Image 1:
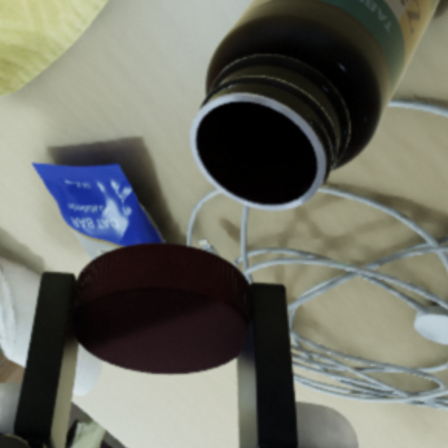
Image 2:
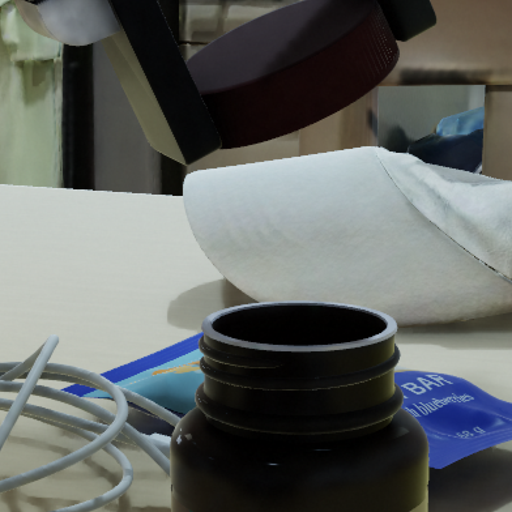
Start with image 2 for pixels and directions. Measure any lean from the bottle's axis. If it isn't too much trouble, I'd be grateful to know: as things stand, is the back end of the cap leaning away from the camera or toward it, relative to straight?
Toward
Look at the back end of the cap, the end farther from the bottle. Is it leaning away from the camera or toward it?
Toward it
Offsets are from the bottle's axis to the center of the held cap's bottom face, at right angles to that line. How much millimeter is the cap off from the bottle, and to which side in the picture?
1 mm to the left
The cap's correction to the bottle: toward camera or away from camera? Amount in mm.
Toward camera, 12 mm.
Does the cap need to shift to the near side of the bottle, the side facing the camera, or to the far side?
near
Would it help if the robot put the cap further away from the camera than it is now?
No
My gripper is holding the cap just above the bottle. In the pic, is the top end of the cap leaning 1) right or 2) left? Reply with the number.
2
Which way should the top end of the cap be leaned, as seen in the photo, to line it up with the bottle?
Right
